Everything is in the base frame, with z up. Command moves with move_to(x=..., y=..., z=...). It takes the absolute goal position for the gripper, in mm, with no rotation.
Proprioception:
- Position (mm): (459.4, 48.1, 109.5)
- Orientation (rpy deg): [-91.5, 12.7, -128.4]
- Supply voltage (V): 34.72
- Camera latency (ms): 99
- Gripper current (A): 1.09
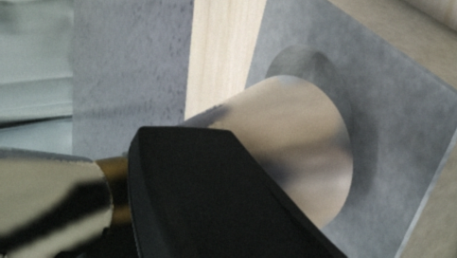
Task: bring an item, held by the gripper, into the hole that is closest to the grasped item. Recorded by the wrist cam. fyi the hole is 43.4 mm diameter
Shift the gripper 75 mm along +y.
move_to(x=459.4, y=123.1, z=109.5)
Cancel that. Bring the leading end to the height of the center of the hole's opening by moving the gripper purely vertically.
move_to(x=459.4, y=48.1, z=94.0)
